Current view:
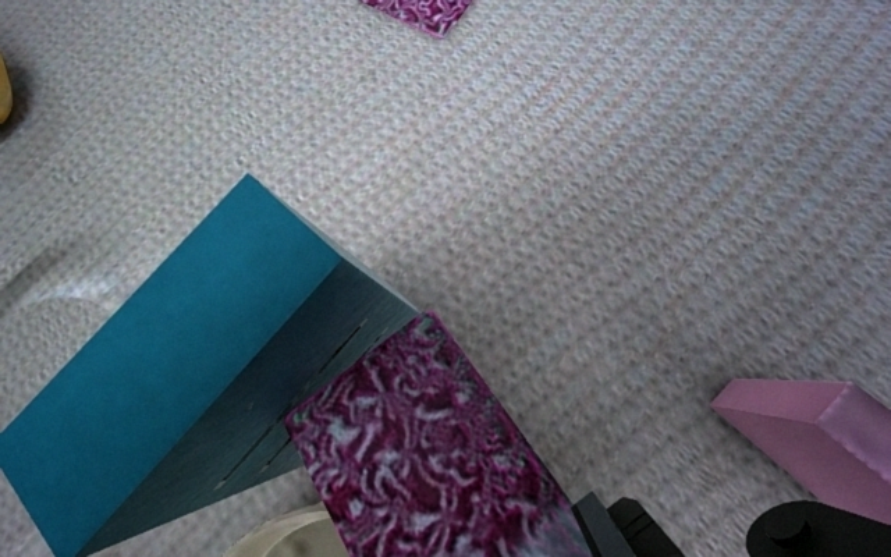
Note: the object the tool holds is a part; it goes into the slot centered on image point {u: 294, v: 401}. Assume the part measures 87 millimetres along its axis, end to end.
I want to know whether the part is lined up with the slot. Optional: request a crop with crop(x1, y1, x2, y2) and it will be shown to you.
crop(110, 117, 550, 557)
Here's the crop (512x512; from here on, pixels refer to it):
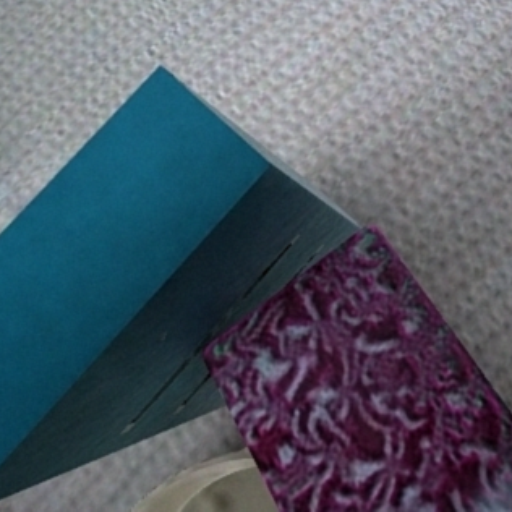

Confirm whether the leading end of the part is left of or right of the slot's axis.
right

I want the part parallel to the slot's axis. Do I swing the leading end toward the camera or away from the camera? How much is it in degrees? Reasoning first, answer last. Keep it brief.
If it were straight, the part would be seen about 73° from end-on
It's seen about 71° from end-on
Its tail end leans 73 - 71 = 2° toward the camera, so its leading end points away from the camera
Answer: toward, 2 degrees

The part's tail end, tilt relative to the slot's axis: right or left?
left

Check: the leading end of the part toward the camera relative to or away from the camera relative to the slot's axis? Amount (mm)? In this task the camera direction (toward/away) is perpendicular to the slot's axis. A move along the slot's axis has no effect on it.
toward, 3.1 mm
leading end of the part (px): (286, 285)
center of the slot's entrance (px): (214, 331)
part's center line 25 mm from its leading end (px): (336, 368)
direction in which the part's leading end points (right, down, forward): [-0.56, -0.74, 0.37]
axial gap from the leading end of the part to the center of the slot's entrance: 5.7 mm
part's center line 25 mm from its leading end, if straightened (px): (354, 352)
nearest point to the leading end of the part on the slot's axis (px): (228, 346)
